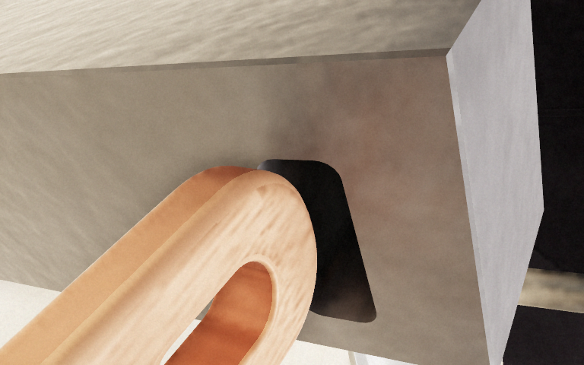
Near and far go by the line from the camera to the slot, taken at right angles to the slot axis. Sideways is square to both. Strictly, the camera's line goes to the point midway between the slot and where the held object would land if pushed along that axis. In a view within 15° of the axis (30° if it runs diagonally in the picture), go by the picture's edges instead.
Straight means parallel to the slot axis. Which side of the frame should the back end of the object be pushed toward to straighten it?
Right
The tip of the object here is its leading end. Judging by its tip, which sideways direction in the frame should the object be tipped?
Left
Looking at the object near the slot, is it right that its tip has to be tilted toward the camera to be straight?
No
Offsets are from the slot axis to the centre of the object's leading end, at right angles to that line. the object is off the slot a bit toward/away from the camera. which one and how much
toward, 4.6 mm
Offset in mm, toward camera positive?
4.6 mm
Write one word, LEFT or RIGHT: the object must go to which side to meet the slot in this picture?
RIGHT
